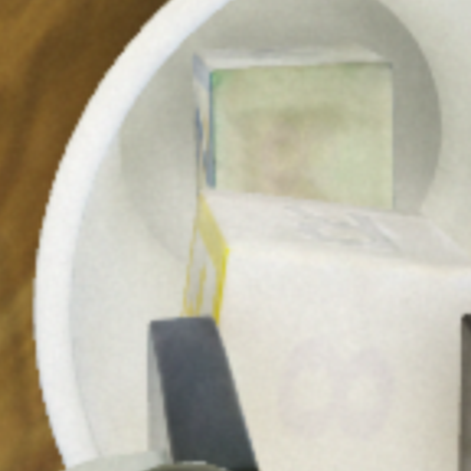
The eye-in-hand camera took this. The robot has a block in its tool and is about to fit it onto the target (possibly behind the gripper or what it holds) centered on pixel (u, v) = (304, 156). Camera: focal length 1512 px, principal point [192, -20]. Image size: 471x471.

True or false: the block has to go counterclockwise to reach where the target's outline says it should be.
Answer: True.
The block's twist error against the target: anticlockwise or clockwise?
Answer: The twist error is clockwise.
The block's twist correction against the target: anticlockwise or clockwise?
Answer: The twist correction is anticlockwise.
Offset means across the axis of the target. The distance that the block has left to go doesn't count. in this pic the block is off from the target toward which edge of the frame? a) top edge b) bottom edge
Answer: b
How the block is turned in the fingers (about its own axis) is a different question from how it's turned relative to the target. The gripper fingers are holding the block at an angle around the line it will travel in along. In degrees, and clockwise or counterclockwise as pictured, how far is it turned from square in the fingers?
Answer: 9 degrees, clockwise
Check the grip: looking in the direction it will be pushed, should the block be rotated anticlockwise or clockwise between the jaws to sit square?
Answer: It should be rotated anticlockwise between the jaws.
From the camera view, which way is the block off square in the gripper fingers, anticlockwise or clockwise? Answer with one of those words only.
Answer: clockwise
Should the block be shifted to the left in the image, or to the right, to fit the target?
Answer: It should be shifted to the right.
